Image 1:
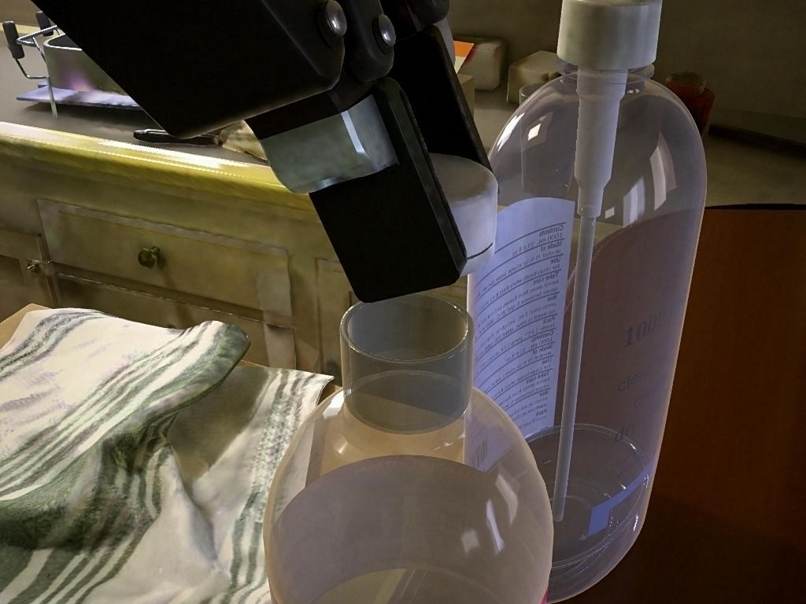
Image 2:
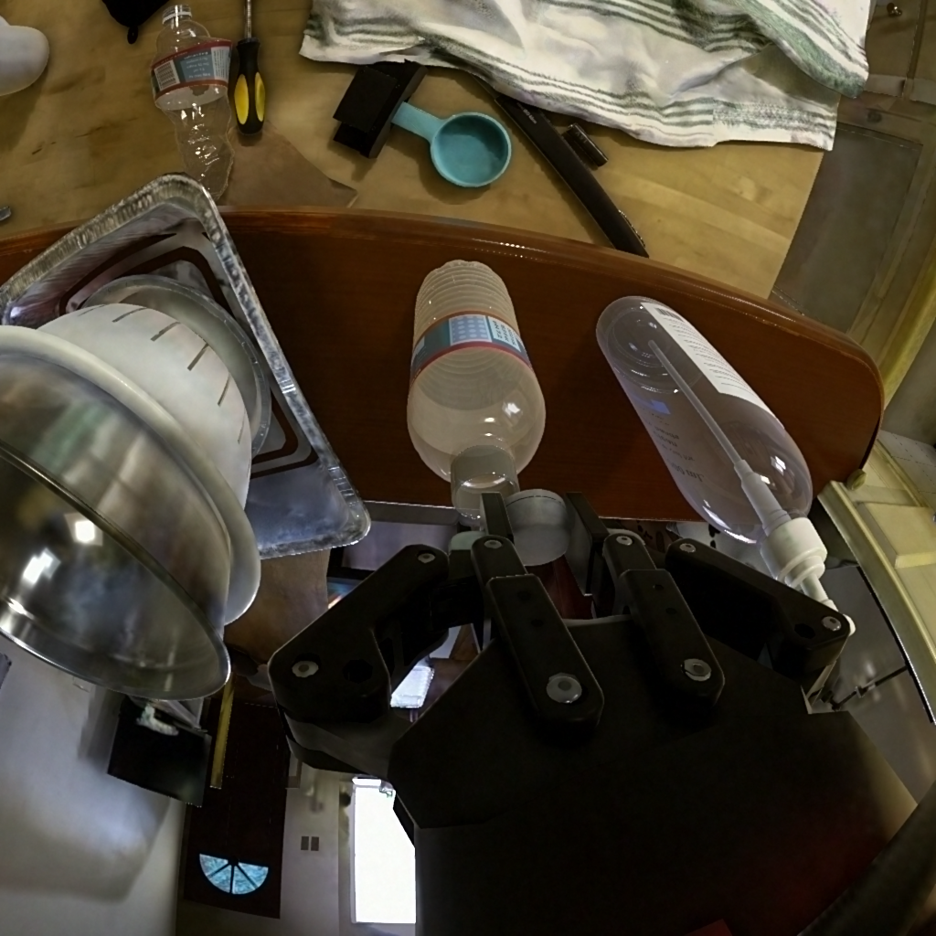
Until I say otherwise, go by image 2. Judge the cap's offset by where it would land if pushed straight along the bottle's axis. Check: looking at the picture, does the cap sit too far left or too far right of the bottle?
Too far right
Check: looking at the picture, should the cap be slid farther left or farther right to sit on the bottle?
Farther left
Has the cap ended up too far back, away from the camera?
Yes
